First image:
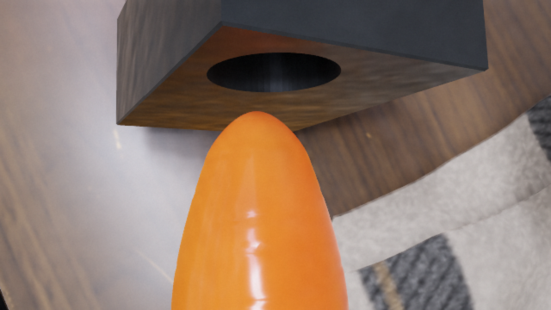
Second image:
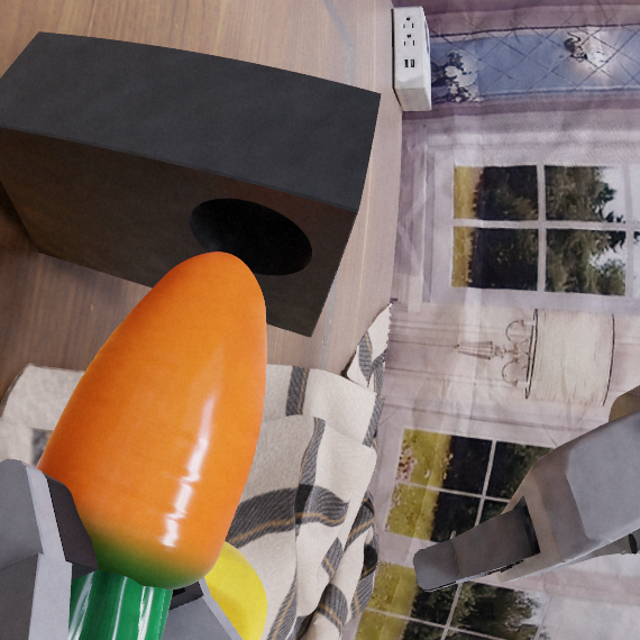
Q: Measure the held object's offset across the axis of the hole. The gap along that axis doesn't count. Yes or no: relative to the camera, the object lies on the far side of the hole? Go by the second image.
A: No

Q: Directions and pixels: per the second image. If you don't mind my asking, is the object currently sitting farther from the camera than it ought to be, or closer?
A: closer

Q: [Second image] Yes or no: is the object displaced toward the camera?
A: Yes

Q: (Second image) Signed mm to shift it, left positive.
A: -3.0 mm

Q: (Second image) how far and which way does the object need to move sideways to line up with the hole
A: 3.0 mm right
